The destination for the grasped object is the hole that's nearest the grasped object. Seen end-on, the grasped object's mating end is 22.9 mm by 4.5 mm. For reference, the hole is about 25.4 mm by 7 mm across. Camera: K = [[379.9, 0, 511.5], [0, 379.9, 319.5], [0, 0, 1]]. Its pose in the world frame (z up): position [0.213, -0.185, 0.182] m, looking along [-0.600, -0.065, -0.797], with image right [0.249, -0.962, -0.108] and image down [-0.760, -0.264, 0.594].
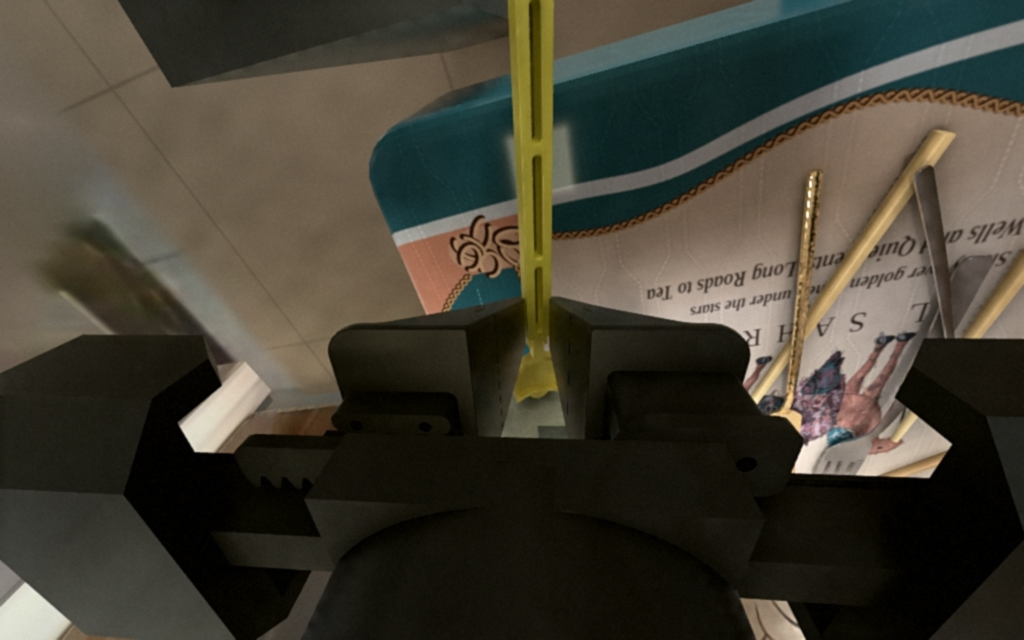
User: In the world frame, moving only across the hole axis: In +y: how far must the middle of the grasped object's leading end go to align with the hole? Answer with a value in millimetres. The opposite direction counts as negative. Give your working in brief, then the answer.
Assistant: Move right ≈ 10.9 mm, along [0.37, -0.92, -0.10]
Move away from the camera ≈ -15.4 mm, along [-0.04, 0.10, -0.99]
y: 10.9 × -0.92 + -15.4 × 0.1 = -11.6 mm
=> -11.6
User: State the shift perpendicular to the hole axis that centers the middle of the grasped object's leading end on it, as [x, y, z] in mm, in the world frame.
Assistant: [4.6, -11.5, 14.2]
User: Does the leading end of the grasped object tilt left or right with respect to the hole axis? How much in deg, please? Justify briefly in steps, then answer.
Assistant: Leading end at (537, 394)
50 mm back along its center line: (535, 301)
If it were straight, that would be at (525, 300)
The difference has a component of 10.0 px right
At about 2.74 px/mm, that's 10.0 / 2.74 = 3.6 mm
Its back end leans asin(3.6 / 50) = 4° that way, so its leading end points left
=> Left, 4°
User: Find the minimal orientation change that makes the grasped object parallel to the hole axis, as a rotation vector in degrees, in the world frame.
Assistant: [0, 1, 4]
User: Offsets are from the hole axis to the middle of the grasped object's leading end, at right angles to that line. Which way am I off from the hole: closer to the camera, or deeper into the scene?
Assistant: Deeper into the scene.
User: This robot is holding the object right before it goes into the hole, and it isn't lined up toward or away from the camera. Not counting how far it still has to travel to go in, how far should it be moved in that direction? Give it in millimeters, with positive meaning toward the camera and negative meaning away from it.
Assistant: +15.4 mm
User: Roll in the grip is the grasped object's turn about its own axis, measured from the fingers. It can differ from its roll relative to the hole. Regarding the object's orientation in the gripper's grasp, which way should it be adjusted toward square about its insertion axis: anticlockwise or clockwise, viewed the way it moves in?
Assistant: Clockwise
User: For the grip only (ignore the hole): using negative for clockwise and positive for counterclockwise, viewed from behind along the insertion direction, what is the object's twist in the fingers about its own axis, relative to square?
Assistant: 21°
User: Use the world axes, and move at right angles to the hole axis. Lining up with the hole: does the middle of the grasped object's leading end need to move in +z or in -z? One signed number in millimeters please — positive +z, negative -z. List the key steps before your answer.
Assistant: Move right ≈ 10.9 mm, along [0.37, -0.92, -0.10]
Move away from the camera ≈ -15.4 mm, along [-0.04, 0.10, -0.99]
z: 10.9 × -0.1 + -15.4 × -0.99 = 14.2 mm
=> 14.2
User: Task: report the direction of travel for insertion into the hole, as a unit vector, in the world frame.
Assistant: [-0.93, -0.37, 0.00]
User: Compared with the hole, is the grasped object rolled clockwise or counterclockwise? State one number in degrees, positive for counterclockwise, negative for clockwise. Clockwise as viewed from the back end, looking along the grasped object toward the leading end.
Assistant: 23
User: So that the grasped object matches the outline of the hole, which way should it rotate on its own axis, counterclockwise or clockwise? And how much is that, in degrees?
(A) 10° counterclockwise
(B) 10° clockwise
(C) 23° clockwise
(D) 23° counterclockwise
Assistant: C
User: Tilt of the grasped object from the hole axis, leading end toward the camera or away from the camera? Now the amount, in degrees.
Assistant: Away, 1°
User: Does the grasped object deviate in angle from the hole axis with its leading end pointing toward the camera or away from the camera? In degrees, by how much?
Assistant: Away, 1°
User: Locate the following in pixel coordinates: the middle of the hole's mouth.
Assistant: (566, 432)
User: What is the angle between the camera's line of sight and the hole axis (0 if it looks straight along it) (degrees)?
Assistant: 37°
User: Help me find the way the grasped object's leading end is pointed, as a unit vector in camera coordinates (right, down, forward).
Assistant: [0.06, 0.80, 0.60]
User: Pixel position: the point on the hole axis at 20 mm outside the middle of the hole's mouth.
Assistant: (564, 400)
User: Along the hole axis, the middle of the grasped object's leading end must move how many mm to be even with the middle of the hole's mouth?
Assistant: 8.3 mm
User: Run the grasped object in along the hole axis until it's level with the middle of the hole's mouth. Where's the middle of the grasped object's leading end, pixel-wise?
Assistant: (539, 406)
